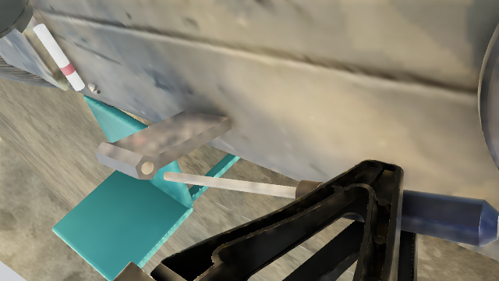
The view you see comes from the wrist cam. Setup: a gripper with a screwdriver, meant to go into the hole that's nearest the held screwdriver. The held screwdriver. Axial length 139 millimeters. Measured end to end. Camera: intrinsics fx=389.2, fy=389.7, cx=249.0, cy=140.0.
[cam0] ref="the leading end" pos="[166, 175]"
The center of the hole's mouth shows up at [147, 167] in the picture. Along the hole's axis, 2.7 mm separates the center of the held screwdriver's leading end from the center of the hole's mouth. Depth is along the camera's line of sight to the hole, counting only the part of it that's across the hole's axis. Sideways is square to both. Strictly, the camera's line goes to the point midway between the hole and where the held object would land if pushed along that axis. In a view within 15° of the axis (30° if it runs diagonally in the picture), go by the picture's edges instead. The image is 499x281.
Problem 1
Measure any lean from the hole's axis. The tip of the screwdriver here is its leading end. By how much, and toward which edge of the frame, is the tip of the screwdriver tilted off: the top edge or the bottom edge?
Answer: 8.3° toward the bottom edge
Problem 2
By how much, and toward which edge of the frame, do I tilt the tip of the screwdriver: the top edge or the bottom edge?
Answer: 8.3° toward the top edge
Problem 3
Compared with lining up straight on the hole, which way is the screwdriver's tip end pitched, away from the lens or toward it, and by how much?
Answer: Toward the lens, 5.8°
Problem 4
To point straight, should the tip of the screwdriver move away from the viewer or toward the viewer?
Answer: away
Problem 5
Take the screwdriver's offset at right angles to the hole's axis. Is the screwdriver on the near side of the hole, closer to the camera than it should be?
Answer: No
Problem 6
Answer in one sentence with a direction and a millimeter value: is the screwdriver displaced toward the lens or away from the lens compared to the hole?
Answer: It is displaced 10 mm away from the lens.
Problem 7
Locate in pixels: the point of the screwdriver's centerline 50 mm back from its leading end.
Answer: [247, 188]
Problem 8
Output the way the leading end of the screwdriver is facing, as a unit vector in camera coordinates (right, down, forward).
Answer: [-0.81, -0.05, 0.59]
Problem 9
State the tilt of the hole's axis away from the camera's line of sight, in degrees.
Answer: 33.3 deg
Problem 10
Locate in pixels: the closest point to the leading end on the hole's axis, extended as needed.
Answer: [150, 169]
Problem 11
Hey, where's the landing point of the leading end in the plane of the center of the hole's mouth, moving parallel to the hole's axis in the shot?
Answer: [163, 174]
